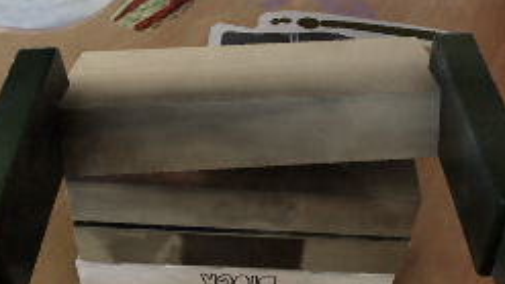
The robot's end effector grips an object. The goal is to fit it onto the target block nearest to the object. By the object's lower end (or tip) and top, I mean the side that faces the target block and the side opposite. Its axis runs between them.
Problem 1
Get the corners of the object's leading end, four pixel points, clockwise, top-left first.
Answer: (88, 110), (415, 94), (448, 157), (55, 179)

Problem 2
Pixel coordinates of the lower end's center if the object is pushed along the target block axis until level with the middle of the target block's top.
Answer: (252, 158)

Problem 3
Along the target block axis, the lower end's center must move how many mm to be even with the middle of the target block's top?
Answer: 9 mm

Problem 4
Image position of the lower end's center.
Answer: (254, 132)

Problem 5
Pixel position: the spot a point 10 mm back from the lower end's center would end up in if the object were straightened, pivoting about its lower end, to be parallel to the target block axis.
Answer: (256, 100)

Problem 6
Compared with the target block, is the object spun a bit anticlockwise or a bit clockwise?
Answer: anticlockwise

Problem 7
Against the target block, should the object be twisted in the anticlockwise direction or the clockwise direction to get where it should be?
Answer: clockwise

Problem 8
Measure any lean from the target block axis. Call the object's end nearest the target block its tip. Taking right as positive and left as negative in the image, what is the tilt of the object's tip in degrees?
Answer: 6°

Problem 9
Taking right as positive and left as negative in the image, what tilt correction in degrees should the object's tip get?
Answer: -6°

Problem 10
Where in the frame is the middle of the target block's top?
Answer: (248, 141)

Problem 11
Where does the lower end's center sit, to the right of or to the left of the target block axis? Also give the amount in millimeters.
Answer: 1 mm right

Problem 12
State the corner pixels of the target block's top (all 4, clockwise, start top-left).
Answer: (93, 88), (406, 106), (424, 201), (61, 182)

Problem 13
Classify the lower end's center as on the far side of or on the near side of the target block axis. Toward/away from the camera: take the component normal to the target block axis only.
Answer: near side

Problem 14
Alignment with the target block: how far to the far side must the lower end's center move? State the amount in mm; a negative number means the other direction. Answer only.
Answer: 4

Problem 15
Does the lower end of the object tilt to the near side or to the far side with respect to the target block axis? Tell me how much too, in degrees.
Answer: 20 degrees to the near side

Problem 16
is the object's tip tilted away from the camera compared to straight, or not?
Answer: no
